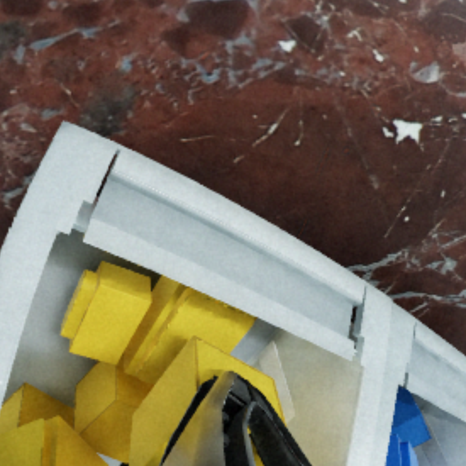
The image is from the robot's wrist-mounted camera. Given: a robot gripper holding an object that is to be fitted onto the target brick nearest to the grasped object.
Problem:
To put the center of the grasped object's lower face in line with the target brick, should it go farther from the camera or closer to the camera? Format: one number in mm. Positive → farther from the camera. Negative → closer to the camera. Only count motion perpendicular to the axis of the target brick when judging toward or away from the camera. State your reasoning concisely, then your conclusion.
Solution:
Leading end at (201,396), target brick at (193,350)
Gap along the axis ≈ 17.1 mm
Pushed straight on, it lands at (195,361)
Its miss has a component of 11.5 px farther from the camera
Scale that way ≈ 2.03 px/mm
Offset = 11.5 / 2.03 = 5.7 mm
Final answer: -5.7
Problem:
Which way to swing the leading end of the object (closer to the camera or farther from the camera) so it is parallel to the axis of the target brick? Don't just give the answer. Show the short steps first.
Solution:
If it were straight, the object would be seen about 49° from end-on
It's seen about 40° from end-on
Its tail end leans 49 - 40 = 9° closer to the camera, so its leading end points farther from the camera
Final answer: closer
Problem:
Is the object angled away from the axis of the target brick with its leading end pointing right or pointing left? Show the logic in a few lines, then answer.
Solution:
Leading end at (201,396)
10 mm back along its center line: (203,417)
If it were straight, that would be at (205,420)
The difference has a component of 2.2 px left
At about 3.14 px/mm, that's 2.2 / 3.14 = 0.7 mm
Its tail end leans asin(0.7 / 10) = 4° that way, so its leading end points right
Final answer: right
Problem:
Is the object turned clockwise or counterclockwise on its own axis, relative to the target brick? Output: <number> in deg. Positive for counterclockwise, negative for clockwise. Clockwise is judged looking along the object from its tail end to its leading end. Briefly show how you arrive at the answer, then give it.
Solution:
Across its leading end, its midline runs from (160,377) to (239,415)
Matched to the target brick, that would run from (158,379) to (241,412)
So it's rolled about 4° clockwise
Final answer: -4
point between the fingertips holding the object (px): (192,434)
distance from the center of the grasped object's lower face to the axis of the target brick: 5.7 mm
